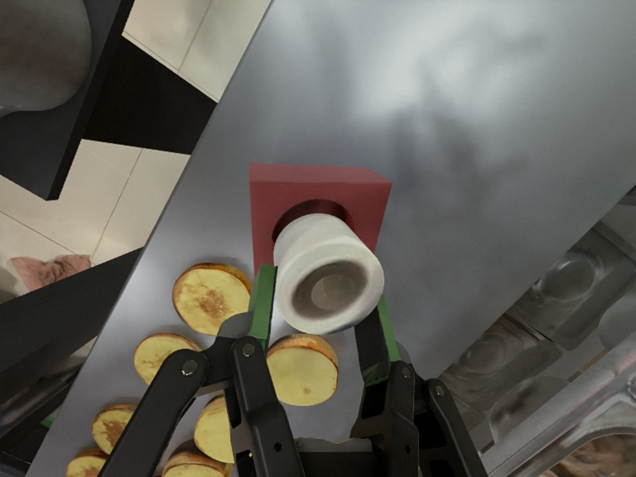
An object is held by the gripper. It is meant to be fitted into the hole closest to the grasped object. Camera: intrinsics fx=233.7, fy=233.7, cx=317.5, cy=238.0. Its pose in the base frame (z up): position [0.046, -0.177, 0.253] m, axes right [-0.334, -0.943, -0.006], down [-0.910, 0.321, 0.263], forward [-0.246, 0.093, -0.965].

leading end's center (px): (315, 252)
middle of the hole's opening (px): (314, 239)
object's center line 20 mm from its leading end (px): (321, 267)
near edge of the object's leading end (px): (299, 216)
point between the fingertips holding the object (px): (318, 283)
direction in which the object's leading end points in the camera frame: [-0.19, -0.39, 0.90]
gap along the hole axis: 8.7 mm
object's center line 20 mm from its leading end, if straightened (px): (323, 271)
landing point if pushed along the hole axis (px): (312, 246)
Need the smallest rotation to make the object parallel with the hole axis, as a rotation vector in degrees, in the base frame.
[0, -9, -1]
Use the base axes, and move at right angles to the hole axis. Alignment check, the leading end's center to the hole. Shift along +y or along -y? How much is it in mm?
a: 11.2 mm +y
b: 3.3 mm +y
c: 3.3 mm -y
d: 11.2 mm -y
c
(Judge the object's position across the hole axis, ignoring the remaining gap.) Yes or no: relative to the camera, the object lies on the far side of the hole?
Yes
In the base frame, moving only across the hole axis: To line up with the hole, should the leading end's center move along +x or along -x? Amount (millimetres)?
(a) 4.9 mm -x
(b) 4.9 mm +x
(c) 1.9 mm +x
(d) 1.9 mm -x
b
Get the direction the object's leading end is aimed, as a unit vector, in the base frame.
[0.20, 0.14, -0.97]
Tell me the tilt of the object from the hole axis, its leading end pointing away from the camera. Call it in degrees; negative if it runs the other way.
+9
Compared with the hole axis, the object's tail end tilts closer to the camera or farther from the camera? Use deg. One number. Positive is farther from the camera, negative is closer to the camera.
-9
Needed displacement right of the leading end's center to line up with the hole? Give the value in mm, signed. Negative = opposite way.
+3.3
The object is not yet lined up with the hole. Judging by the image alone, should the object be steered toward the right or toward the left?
Toward the right
